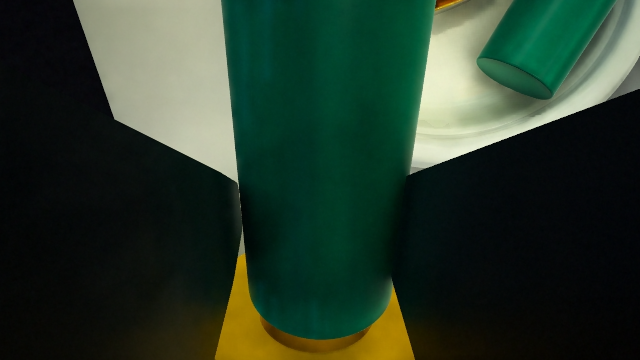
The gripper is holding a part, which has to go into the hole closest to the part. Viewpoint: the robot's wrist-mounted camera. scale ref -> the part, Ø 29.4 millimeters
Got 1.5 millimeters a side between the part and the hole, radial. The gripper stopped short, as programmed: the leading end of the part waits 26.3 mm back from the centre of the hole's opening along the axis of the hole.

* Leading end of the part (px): (320, 281)
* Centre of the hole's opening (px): (316, 305)
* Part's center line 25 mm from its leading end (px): (323, 177)
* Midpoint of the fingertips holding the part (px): (308, 203)
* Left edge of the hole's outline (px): (258, 304)
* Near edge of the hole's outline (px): (315, 353)
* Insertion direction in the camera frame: [-0.02, 0.89, 0.45]
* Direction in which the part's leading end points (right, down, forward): [-0.02, 0.85, 0.52]
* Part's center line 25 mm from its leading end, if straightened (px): (323, 172)
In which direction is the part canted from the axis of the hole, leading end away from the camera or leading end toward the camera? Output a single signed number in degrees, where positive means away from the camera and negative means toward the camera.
5
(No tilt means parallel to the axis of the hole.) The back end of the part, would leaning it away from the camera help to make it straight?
Yes
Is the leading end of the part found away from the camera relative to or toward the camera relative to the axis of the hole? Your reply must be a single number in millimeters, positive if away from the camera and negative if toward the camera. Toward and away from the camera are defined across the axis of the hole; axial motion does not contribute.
-21
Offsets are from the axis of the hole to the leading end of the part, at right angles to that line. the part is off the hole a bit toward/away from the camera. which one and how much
toward, 21 mm
